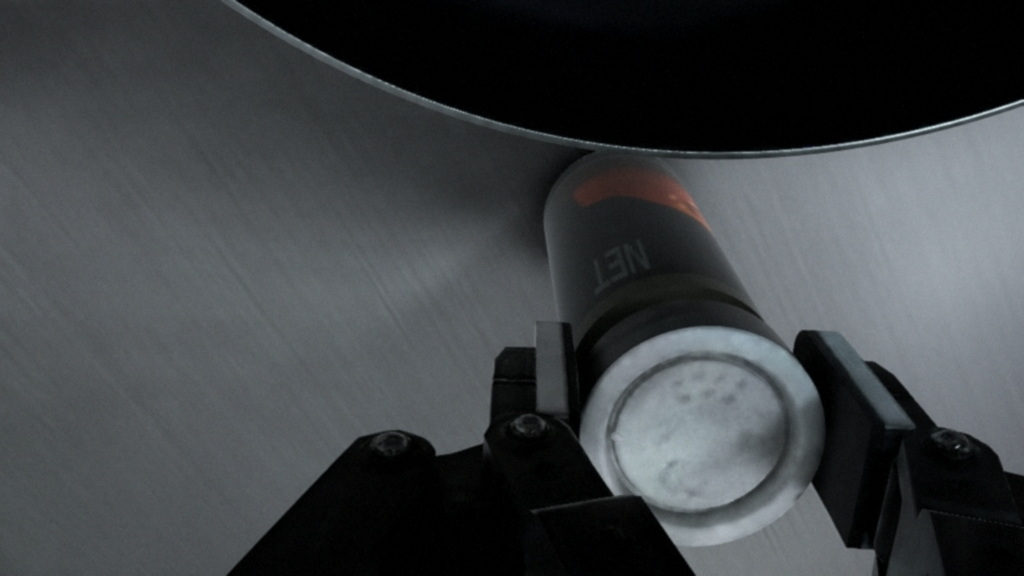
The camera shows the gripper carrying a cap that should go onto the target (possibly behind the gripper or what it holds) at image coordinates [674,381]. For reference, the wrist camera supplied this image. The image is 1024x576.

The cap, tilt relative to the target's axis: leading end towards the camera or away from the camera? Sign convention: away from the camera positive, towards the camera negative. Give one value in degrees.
5.1
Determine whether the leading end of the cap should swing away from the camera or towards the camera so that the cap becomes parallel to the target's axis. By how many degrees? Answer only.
Towards, 5.1 degrees
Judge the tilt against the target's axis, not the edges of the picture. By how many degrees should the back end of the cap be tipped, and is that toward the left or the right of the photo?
1.6°, toward the left.
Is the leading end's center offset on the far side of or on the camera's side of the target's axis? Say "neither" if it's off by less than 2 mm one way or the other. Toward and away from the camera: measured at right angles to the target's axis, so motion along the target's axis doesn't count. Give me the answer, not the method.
Camera's side
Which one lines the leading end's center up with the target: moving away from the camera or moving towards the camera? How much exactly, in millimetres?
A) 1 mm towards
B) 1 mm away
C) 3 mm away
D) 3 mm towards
C
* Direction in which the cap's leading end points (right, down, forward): [-0.01, -0.34, 0.94]
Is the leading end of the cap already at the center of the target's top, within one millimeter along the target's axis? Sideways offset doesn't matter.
No
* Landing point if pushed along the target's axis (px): (673, 368)
